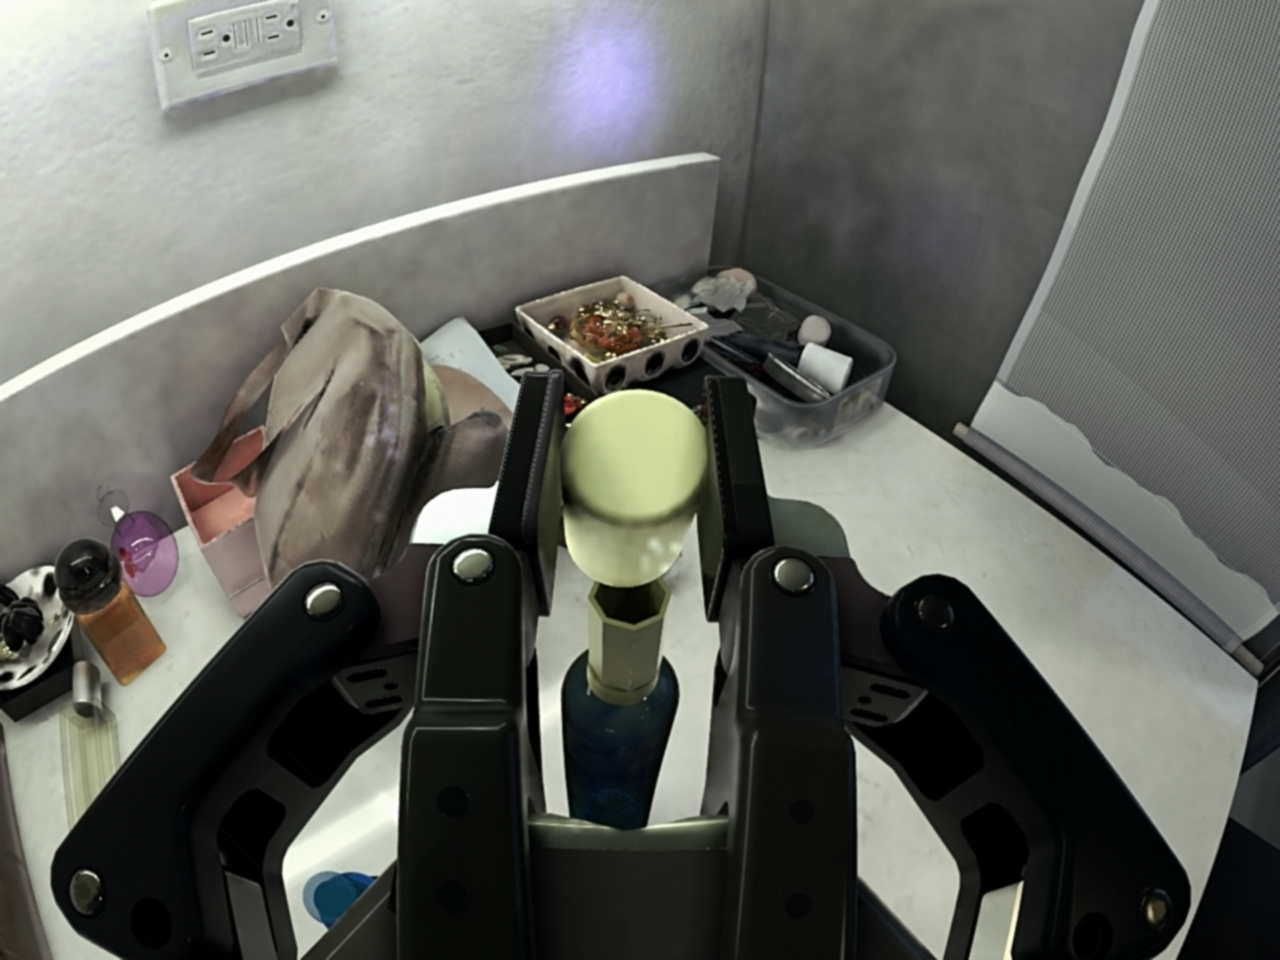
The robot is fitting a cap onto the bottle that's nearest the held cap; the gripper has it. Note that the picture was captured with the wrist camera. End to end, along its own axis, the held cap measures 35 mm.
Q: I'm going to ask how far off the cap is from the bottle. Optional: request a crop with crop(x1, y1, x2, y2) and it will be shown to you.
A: crop(440, 270, 860, 690)
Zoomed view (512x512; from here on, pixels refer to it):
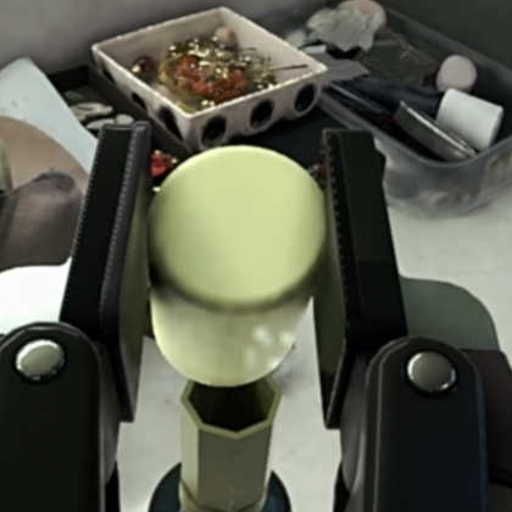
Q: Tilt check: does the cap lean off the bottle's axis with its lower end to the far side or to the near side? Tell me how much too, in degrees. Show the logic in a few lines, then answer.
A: Lower end at x=225, y=318
30 mm back along its center line: x=232, y=240
If it were straight, that would be at x=233, y=178
The difference has a component of 50.3 px to the near side
At about 4.56 px/mm, that's 50.3 / 4.56 = 11.0 mm
Its top leans asin(11.0 / 30) = 22° that way, so its lower end points to the far side
Answer: far side, 22°
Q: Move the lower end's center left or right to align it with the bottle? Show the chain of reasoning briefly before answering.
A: Lower end at x=225, y=318, bottle at x=232, y=396
Gap along the axis ≈ 28.3 mm
Pushed straight on, it lands at x=221, y=414
Its miss has a component of 10.1 px left
Scale that way ≈ 5.01 px/mm
Offset = 10.1 / 5.01 = 2.0 mm
Answer: right
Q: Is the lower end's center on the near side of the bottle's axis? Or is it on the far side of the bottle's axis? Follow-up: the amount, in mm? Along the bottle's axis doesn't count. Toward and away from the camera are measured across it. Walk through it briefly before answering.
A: Lower end at x=225, y=318, bottle at x=232, y=396
Gap along the axis ≈ 28.3 mm
Pushed straight on, it lands at x=221, y=414
Its miss has a component of 18.6 px to the near side
Scale that way ≈ 4.03 px/mm
Offset = 18.6 / 4.03 = 4.6 mm
Answer: near side, 4.6 mm
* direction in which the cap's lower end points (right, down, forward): [-0.05, 0.42, 0.90]
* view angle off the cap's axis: 21°
